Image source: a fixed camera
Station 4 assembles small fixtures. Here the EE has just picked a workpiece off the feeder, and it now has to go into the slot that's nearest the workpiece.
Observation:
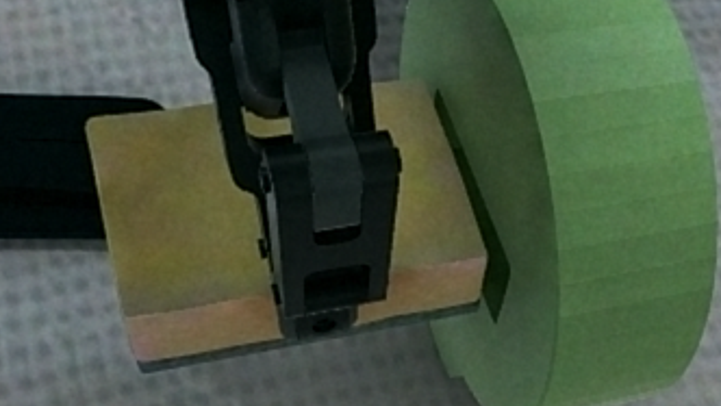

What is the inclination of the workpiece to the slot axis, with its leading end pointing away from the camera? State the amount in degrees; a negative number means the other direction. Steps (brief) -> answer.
If it were straight, the workpiece would be seen about 73° from end-on
It's seen about 76° from end-on
Its tail end leans 76 - 73 = 3° away from the camera, so its leading end points towards the camera
So: -3

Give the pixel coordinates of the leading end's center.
[453, 193]

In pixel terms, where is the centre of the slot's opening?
[466, 205]

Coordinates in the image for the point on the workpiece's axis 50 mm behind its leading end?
[290, 217]

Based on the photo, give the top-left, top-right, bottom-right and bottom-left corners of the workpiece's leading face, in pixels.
[426, 73], [492, 255], [480, 312], [421, 140]

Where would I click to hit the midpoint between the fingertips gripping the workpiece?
[291, 226]

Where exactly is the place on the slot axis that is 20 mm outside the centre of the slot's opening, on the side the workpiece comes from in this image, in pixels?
[403, 215]

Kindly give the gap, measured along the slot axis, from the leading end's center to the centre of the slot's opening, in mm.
3.2 mm

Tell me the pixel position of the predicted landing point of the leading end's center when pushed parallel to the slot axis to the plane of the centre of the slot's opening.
[463, 191]

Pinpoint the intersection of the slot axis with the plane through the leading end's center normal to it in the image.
[456, 207]

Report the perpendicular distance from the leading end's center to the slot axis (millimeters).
4.2 mm
